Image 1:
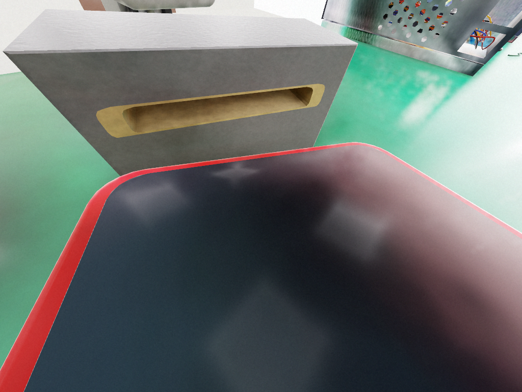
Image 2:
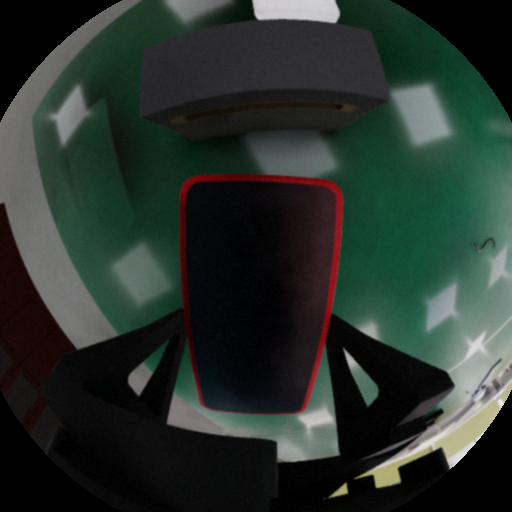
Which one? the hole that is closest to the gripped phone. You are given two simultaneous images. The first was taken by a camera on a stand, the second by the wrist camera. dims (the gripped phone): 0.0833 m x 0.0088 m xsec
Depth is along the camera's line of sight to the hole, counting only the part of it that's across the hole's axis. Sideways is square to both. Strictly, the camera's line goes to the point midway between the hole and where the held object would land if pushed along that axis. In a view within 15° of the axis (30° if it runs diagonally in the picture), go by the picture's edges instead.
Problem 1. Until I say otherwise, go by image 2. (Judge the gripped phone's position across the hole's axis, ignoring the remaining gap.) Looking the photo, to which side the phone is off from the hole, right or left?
Left
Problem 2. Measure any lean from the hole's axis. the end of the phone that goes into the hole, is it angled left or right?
right
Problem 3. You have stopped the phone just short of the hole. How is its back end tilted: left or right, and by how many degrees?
Left, 6°
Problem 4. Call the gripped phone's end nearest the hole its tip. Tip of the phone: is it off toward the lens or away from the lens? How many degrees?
Away from the lens, 11°
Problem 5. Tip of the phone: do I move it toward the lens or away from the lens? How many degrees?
Toward the lens, 11°
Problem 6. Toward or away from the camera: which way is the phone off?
Toward the camera
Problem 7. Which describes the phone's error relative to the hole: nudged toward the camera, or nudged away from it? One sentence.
It's nudged toward the camera.
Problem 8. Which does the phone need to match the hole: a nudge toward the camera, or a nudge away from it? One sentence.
It needs a nudge away from the camera.
